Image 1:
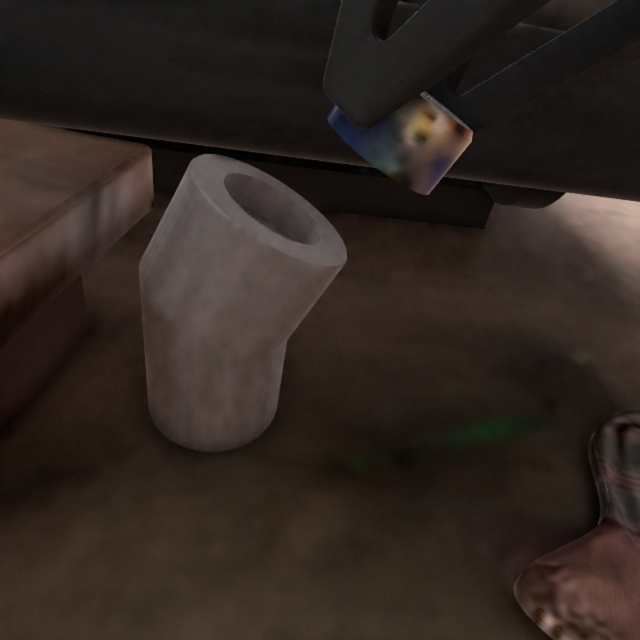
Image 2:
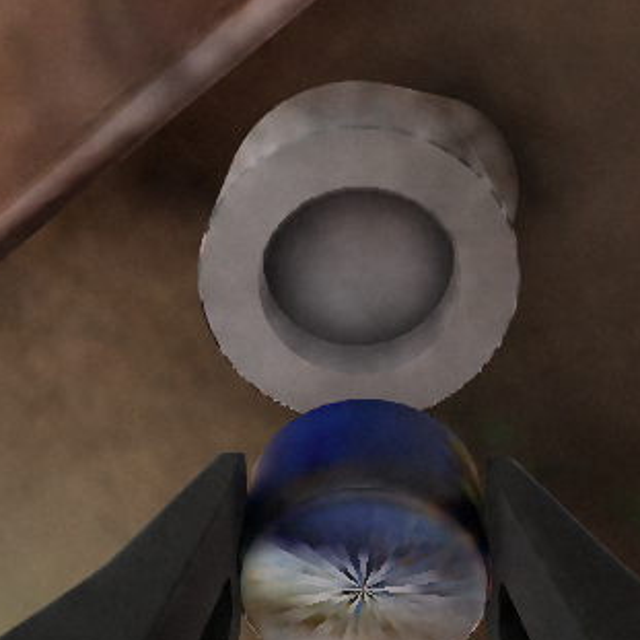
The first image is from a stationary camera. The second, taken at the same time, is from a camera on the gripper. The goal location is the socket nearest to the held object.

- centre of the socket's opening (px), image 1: (274, 208)
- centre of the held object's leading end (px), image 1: (379, 154)
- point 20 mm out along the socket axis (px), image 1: (314, 145)
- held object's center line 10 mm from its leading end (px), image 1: (406, 117)
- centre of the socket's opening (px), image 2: (359, 283)
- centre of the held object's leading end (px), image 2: (364, 498)
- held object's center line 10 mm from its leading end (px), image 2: (364, 552)
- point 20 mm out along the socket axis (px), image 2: (362, 343)
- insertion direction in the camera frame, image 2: [-0.02, -0.34, 0.94]
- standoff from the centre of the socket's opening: 29.3 mm
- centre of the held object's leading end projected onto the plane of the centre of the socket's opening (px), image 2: (360, 385)
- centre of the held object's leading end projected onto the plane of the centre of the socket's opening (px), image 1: (312, 249)
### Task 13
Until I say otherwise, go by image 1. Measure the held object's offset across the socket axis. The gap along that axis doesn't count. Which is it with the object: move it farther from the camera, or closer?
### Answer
Move it farther from the camera, 10.0 mm.
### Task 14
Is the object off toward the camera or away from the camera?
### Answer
toward the camera
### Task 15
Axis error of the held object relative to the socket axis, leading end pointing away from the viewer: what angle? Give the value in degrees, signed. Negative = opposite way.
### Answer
2
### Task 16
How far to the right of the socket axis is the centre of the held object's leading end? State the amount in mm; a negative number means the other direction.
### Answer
14.5
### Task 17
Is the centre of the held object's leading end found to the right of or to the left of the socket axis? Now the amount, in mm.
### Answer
14.5 mm right
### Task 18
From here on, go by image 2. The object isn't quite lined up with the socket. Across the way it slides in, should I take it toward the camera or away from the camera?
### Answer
toward
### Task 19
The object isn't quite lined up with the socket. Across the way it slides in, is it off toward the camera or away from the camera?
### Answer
away
